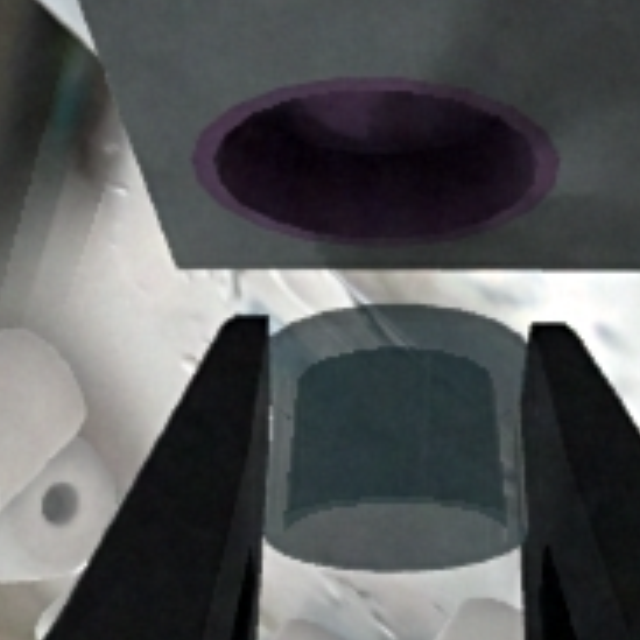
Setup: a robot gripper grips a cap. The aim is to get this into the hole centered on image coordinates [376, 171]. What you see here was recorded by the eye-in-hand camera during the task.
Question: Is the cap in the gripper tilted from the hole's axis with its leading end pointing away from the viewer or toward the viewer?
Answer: away
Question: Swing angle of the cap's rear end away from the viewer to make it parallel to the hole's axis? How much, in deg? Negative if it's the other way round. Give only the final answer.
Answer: 3
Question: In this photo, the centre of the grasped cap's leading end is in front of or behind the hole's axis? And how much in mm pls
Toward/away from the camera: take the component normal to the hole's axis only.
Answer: 15.7 mm behind
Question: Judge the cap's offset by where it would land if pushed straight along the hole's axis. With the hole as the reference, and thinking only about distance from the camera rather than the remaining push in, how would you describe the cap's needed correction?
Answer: Closer to the camera
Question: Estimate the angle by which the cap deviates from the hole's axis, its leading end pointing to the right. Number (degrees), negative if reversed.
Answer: -1
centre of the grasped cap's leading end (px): (395, 361)
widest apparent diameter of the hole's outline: 324 px
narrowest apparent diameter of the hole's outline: 149 px
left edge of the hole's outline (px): (214, 169)
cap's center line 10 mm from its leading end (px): (395, 494)
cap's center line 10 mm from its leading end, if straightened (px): (394, 496)
